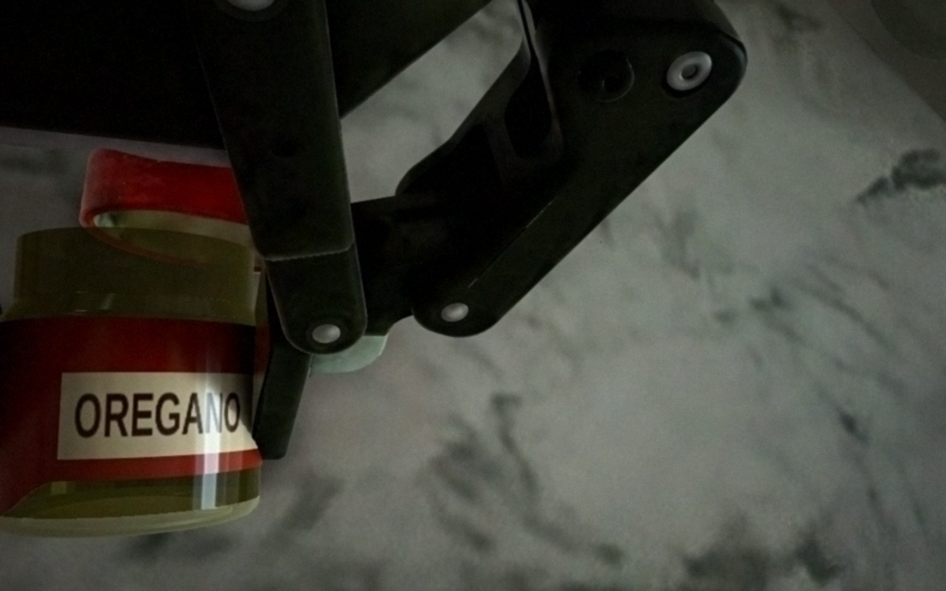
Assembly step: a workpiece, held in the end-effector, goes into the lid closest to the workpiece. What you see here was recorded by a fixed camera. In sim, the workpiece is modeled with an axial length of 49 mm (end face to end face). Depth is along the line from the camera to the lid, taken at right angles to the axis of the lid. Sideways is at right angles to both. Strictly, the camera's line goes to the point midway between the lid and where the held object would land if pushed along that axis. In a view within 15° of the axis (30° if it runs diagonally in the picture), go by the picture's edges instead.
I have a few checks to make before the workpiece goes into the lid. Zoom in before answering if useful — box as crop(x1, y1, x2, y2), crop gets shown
crop(0, 31, 560, 591)
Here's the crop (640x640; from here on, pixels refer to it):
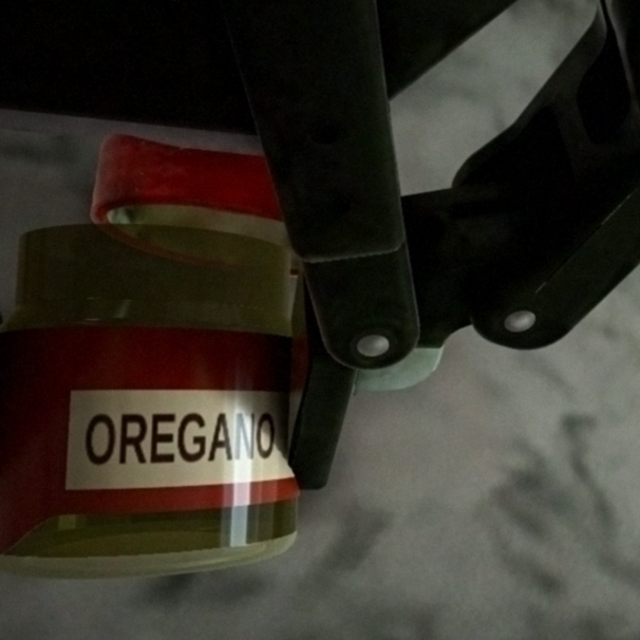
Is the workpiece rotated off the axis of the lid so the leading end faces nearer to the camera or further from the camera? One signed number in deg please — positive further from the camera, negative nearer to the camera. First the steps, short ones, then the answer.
If it were straight, the workpiece would be seen about 77° from end-on
It's seen about 79° from end-on
Its tail end leans 79 - 77 = 2° further from the camera, so its leading end points nearer to the camera
Final answer: -2
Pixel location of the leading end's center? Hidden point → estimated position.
[162, 249]
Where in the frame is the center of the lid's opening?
[232, 243]
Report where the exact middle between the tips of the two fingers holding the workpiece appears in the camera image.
[154, 446]
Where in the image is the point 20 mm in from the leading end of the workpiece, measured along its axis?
[157, 373]
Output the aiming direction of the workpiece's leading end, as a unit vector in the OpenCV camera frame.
[-0.02, -0.99, 0.13]
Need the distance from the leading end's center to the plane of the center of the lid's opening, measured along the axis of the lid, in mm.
3.3 mm
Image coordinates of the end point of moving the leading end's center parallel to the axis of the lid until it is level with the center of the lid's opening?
[165, 230]
